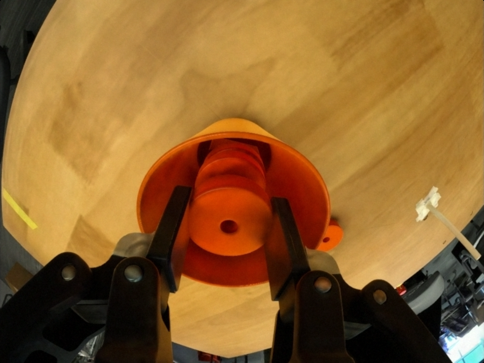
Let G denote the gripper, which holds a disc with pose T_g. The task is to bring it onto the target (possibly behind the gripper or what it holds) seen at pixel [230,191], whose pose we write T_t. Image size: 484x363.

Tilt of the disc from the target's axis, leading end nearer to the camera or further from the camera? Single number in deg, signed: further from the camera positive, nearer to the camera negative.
-2
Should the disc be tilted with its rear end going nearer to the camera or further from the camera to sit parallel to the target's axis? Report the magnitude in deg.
Nearer, 2°
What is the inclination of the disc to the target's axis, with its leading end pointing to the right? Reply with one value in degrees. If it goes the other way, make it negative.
0
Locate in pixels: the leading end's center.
x=229, y=211
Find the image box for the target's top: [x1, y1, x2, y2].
[194, 157, 266, 219]
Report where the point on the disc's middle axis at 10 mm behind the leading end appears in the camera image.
x=228, y=226
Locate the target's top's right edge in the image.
x=266, y=192
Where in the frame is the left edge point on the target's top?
x=194, y=189
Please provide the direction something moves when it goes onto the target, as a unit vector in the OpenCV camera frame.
[-0.03, -0.47, 0.88]
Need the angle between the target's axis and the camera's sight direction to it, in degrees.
31°
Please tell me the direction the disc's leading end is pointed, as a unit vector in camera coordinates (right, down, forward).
[-0.02, -0.49, 0.87]
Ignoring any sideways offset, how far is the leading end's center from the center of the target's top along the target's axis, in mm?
17.4 mm
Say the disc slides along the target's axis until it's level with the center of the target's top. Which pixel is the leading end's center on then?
x=230, y=191
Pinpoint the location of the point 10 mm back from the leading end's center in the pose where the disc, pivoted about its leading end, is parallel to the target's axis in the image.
x=228, y=226
